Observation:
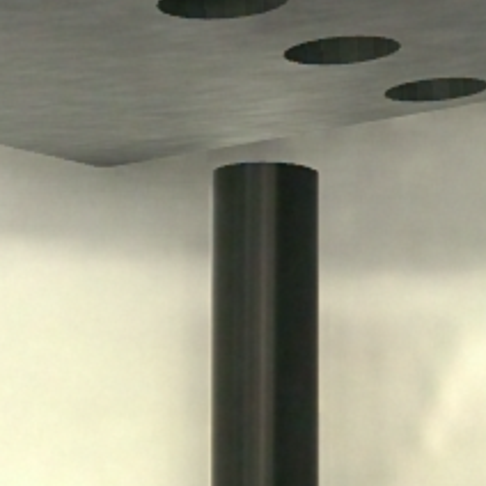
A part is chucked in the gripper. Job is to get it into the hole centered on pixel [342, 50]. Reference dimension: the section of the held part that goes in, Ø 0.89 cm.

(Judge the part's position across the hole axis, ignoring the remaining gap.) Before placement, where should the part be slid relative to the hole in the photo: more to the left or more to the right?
It should be slid more to the right.
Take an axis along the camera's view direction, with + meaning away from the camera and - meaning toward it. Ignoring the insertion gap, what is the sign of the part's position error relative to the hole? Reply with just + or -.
+
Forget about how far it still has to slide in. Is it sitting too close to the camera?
No
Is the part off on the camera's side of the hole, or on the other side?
the other side
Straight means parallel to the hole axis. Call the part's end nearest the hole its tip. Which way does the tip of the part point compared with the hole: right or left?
Right
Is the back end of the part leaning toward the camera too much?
Yes
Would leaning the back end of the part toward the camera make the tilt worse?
Yes
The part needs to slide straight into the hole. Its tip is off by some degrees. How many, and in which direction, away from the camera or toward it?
2 degrees, away from the camera.
